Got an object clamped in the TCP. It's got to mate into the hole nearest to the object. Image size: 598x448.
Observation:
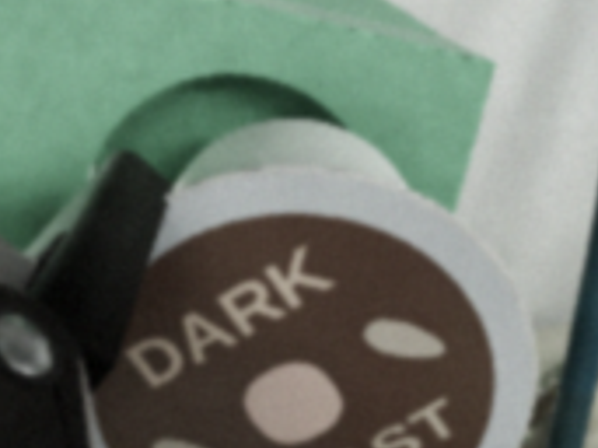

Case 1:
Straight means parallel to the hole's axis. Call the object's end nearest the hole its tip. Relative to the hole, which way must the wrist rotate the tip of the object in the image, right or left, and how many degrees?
Left, 6.0 degrees
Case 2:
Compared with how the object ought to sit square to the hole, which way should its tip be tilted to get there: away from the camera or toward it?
Away from the camera
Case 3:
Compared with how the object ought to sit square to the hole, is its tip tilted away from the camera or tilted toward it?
Toward it
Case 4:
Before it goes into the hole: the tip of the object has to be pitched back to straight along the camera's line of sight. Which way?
Away from the lens
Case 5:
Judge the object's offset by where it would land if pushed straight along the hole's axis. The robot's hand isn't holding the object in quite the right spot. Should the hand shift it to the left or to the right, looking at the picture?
It should shift it to the left.
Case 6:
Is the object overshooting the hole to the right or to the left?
right
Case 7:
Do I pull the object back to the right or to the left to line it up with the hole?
left
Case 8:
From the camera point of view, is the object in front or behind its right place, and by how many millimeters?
Behind, 4.5 mm
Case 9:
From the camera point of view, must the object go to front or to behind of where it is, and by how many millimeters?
To front, 4.5 mm
